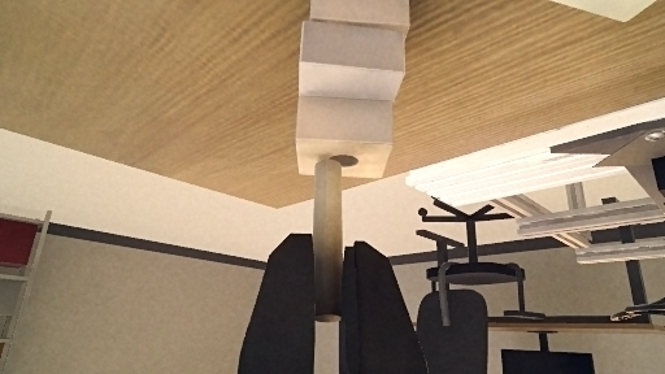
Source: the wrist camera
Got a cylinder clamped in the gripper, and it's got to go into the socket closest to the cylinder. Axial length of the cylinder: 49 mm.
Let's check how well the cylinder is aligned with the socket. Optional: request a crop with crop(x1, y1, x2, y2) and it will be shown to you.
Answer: crop(270, 120, 420, 270)
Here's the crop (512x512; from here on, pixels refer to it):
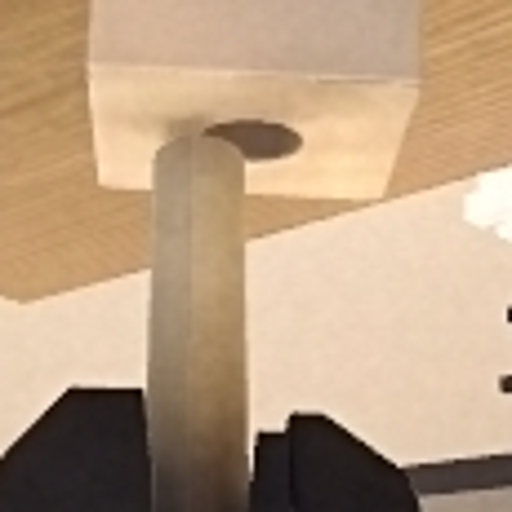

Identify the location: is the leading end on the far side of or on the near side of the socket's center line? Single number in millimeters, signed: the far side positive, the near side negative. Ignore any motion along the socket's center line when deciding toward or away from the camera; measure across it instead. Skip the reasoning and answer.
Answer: -0.4

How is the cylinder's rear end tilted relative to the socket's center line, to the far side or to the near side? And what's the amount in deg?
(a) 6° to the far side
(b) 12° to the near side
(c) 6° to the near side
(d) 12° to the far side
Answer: b

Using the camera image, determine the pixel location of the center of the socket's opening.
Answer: (250, 142)

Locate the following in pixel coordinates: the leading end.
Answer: (198, 161)

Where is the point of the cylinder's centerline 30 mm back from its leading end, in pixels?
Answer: (196, 451)

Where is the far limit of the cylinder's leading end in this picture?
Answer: (198, 186)

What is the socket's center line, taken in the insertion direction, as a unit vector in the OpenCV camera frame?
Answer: [0.04, -0.94, 0.34]

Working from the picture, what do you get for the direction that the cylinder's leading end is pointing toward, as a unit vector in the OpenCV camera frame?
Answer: [0.00, -0.85, 0.53]

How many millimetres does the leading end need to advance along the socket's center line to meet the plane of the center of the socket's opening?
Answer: 2.4 mm

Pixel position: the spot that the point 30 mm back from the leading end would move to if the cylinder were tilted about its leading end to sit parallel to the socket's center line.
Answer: (184, 472)

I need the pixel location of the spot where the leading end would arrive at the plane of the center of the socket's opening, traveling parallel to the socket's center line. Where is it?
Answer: (199, 138)
